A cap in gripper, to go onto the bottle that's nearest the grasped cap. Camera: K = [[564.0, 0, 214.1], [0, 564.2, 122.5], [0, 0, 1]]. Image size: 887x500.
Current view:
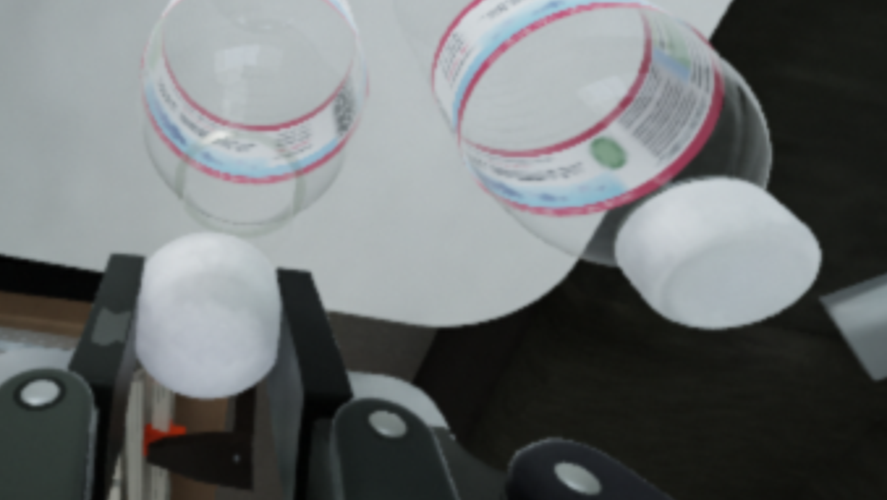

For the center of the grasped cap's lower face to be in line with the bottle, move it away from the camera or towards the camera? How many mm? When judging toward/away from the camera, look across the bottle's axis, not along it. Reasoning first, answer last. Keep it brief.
Leading end at [208, 300], bottle at [235, 218]
Gap along the axis ≈ 8.5 mm
Pushed straight on, it lands at [213, 268]
Its miss has a component of 53.1 px away from the camera
Scale that way ≈ 3.78 px/mm
Offset = 53.1 / 3.78 = 14.0 mm
Final answer: Towards, 14.0 mm

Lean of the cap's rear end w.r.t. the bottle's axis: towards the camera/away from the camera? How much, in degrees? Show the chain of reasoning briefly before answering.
If it were straight, the cap would be seen about 47° from end-on
It's seen about 28° from end-on
Its rear end leans 47 - 28 = 19° towards the camera, so its leading end points away from the camera
Final answer: Towards, 19°

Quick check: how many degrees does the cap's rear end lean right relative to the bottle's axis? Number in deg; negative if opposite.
5

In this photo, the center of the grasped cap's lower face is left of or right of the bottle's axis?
Left

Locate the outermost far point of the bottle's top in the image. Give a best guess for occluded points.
[229, 261]

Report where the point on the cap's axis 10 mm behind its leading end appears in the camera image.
[208, 328]

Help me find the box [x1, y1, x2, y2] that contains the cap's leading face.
[135, 231, 281, 365]

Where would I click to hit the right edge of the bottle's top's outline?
[293, 227]

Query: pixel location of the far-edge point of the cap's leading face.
[201, 365]

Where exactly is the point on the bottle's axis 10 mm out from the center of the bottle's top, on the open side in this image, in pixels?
[231, 253]

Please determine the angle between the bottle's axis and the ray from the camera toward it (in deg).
39°

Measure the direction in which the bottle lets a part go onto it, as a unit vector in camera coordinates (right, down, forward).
[0.11, -0.49, 0.87]

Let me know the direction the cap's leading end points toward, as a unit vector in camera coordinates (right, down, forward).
[-0.01, -0.19, 0.98]
